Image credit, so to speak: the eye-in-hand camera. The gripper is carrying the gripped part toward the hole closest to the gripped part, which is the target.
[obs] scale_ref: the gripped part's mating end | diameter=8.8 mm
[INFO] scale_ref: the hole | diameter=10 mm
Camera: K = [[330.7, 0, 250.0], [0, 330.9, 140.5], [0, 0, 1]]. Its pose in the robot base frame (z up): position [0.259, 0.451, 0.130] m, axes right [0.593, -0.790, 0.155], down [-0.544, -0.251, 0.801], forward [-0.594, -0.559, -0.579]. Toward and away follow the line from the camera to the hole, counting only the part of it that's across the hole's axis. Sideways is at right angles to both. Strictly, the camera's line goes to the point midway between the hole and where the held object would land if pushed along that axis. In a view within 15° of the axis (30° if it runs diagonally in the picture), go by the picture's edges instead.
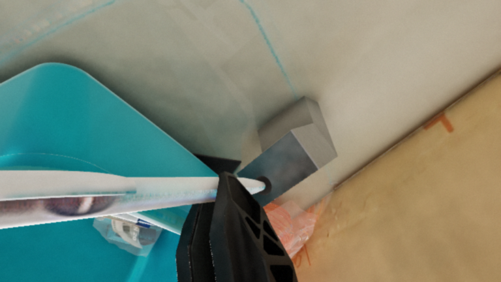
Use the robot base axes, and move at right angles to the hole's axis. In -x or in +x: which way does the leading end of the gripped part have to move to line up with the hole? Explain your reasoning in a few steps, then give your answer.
Move down in the image ≈ -0.1 mm, along [-0.10, -0.52, 0.85]
Move away from the camera ≈ 2.3 mm, along [-0.98, 0.18, -0.01]
x: -0.1 × -0.1 + 2.3 × -0.98 = -2.2 mm
=> -x
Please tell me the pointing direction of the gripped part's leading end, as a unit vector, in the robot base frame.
[-0.19, -0.93, -0.32]
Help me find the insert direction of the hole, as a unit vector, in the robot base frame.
[-0.15, -0.83, -0.53]
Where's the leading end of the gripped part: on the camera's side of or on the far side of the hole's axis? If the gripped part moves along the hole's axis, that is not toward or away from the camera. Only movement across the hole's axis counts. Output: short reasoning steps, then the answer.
Leading end at (262, 185), hole at (262, 185)
Gap along the axis ≈ 3.9 mm
Pushed straight in, it lands at (266, 183)
Its miss has a component of 4.0 px towards the camera
Scale that way ≈ 1.7 px/mm
Offset = 4.0 / 1.7 = 2.4 mm
=> Camera's side
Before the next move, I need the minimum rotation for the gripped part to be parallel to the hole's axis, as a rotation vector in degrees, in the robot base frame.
[13, -3, 1]
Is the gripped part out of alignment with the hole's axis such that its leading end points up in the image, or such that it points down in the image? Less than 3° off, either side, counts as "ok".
Down
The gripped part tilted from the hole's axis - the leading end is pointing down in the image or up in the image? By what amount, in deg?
Down, 13°
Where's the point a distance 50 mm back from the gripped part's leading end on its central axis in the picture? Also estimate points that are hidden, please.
(189, 190)
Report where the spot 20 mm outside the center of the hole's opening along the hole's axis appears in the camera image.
(242, 197)
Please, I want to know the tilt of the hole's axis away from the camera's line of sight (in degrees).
32°
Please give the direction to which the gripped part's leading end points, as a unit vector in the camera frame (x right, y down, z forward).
[0.57, 0.08, 0.82]
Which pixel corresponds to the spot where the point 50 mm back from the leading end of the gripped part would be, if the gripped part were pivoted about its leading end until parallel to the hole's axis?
(199, 221)
